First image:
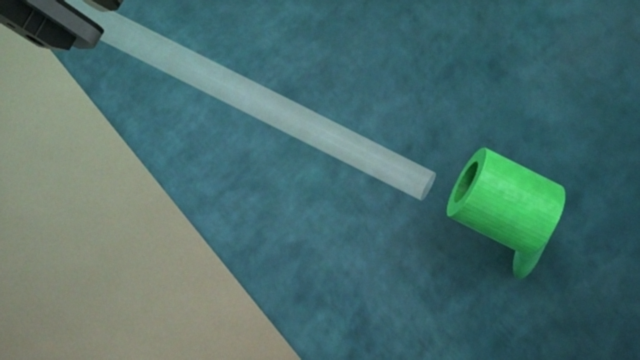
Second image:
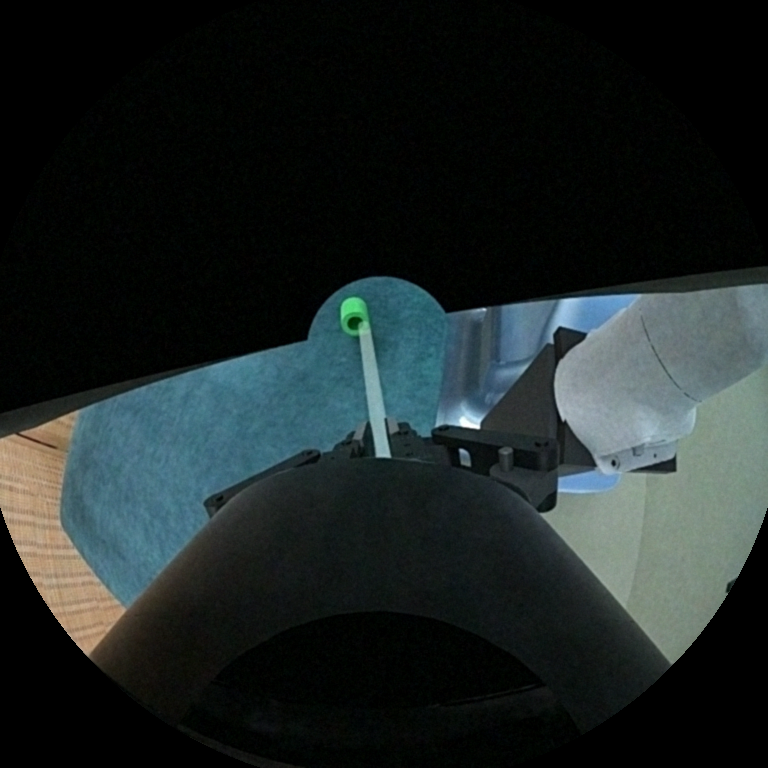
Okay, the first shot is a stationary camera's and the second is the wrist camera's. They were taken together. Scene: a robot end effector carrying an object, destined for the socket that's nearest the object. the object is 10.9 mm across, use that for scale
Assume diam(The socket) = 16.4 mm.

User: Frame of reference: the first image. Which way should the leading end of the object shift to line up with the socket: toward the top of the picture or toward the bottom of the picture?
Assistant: up

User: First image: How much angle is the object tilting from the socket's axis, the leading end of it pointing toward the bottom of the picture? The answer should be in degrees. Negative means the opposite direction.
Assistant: 0

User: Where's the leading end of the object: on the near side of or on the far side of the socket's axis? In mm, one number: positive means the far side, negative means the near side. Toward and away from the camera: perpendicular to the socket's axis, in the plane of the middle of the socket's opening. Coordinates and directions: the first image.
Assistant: -5.1

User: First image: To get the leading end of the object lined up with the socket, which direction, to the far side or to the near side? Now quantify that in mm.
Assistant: far side, 5.1 mm

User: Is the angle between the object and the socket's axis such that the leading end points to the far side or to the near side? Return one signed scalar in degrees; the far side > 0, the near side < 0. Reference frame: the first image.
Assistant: 0
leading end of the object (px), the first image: (428, 186)
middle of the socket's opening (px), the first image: (465, 182)
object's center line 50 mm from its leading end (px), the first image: (300, 122)
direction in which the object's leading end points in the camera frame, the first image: [0.89, 0.45, 0.02]
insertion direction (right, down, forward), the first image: [0.89, 0.45, 0.02]
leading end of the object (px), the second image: (364, 326)
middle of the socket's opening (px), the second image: (355, 323)
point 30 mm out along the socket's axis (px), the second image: (357, 341)
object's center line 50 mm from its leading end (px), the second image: (369, 359)
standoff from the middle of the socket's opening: 12.1 mm
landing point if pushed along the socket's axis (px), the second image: (363, 319)
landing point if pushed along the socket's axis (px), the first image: (459, 202)
